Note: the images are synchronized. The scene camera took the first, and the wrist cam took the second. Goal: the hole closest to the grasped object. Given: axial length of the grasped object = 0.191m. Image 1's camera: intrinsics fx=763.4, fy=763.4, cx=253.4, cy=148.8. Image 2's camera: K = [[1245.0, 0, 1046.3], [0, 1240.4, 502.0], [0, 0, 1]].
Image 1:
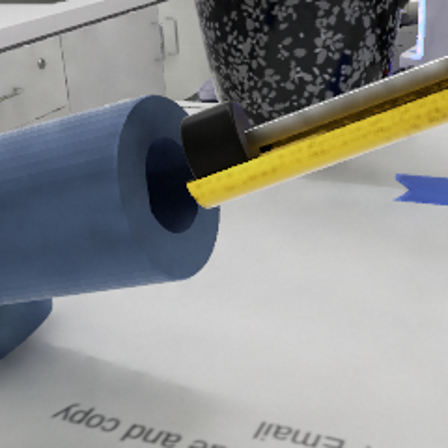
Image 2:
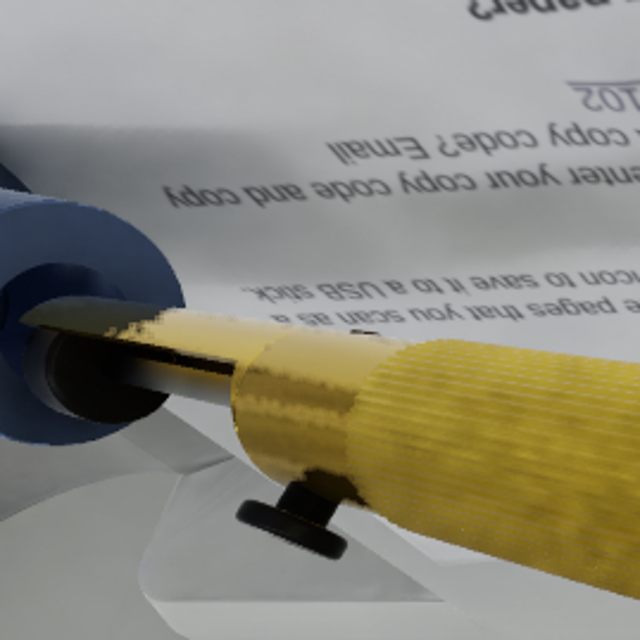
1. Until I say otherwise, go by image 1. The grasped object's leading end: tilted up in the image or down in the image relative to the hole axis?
Down
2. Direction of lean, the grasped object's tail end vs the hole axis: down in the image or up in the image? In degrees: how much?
Up, 8 degrees
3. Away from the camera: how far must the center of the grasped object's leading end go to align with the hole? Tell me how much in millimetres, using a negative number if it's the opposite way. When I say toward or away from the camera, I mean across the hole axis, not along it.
1.8
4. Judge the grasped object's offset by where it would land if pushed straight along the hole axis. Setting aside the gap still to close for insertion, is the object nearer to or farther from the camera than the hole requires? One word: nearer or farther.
nearer
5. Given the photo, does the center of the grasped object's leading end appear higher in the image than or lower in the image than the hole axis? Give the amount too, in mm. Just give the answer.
Higher, 2.9 mm
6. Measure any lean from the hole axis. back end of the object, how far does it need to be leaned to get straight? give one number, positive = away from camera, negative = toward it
-13°
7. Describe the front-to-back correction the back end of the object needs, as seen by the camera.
Leaning toward the camera
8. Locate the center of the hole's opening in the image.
[173, 185]
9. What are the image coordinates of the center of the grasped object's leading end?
[193, 165]
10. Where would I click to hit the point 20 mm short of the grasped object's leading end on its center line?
[294, 128]
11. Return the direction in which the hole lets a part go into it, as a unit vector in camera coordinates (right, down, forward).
[-0.88, 0.19, 0.43]
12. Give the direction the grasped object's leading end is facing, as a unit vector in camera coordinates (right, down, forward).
[-0.92, 0.34, 0.21]
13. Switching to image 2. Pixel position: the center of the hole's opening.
[68, 326]
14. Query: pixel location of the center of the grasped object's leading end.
[88, 355]
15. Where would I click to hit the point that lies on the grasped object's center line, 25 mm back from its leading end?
[161, 370]
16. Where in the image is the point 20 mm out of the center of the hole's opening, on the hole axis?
[164, 348]
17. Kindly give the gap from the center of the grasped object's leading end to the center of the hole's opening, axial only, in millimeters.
6.2 mm
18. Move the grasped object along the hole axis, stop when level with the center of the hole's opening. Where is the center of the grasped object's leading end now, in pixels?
[59, 348]
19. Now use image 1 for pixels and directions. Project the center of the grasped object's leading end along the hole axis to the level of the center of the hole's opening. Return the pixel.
[165, 171]
